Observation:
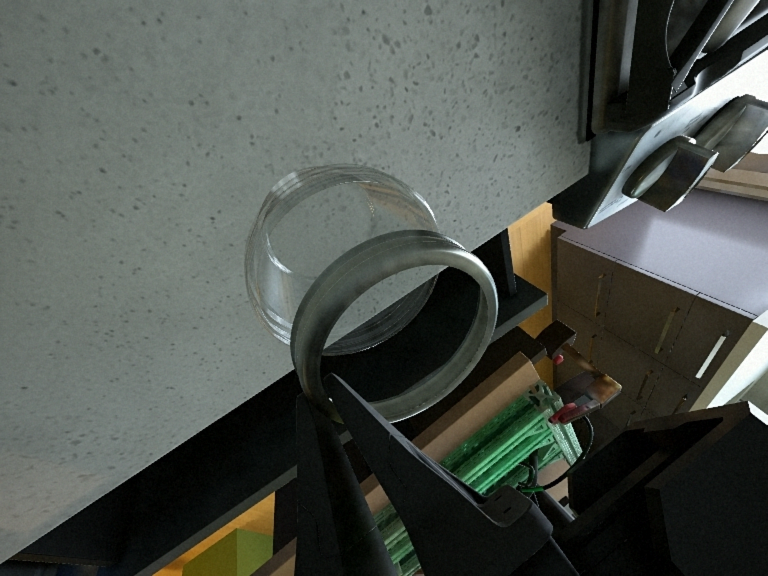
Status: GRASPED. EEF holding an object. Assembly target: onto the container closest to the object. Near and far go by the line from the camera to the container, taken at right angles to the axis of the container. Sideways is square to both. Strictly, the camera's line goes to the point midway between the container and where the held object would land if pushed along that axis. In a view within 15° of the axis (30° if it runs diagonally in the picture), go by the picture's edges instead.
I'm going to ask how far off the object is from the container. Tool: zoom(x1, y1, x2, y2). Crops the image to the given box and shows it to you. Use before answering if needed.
zoom(150, 100, 530, 480)
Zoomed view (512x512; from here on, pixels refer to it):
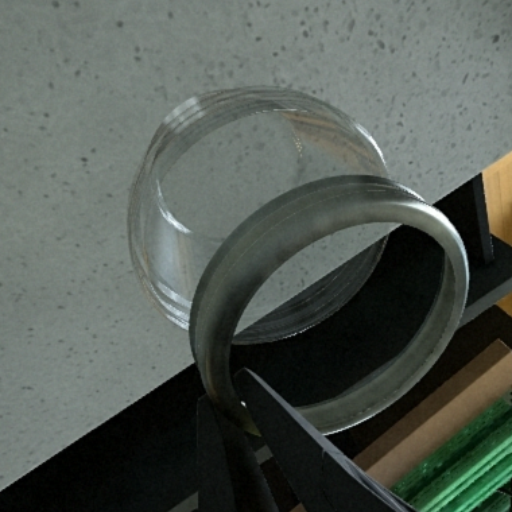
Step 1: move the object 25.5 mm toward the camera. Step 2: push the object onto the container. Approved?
Not yet. Tilt the object's back end 2.2° away from the camera, pivoting on its leading end. Then make that move, and guide it straight on.
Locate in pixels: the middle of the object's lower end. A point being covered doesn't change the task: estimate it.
[331, 307]
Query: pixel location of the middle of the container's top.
[280, 242]
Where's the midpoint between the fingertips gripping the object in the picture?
[225, 387]
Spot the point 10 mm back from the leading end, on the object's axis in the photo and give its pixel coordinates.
[345, 326]
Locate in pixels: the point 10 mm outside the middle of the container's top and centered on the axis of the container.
[292, 258]
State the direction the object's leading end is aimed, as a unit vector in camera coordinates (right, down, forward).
[-0.40, -0.46, 0.79]
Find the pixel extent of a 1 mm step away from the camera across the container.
2.7
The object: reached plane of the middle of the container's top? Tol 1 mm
No
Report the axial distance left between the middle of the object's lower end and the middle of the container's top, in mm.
10.8
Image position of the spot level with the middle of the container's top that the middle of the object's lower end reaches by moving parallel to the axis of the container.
[318, 289]
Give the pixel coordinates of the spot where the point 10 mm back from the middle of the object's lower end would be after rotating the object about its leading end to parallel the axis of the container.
[346, 327]
